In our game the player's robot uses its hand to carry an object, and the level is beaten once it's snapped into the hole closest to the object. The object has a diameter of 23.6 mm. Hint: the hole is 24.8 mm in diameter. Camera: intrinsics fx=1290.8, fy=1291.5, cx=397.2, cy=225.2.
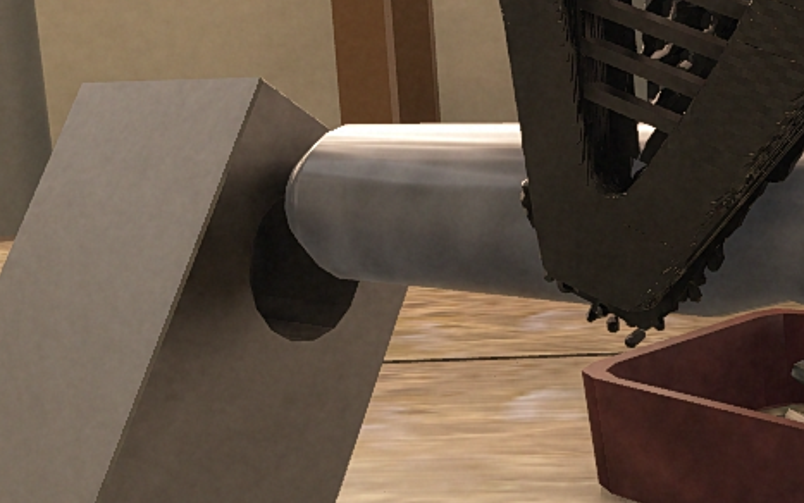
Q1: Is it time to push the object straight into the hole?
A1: Not yet. Shift the object 10.3 mm down in the image and 2.1 mm away from the camera. Then push it straight in.
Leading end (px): (317, 200)
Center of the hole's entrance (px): (307, 264)
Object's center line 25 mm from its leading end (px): (438, 206)
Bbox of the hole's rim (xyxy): [249, 187, 361, 341]
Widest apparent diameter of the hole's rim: 157 px
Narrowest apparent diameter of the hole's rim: 111 px
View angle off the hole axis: 44°
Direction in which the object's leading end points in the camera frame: [-0.75, -0.05, 0.66]
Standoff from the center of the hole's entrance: 3.0 mm
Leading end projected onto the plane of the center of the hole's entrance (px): (303, 199)
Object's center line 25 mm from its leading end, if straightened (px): (437, 207)
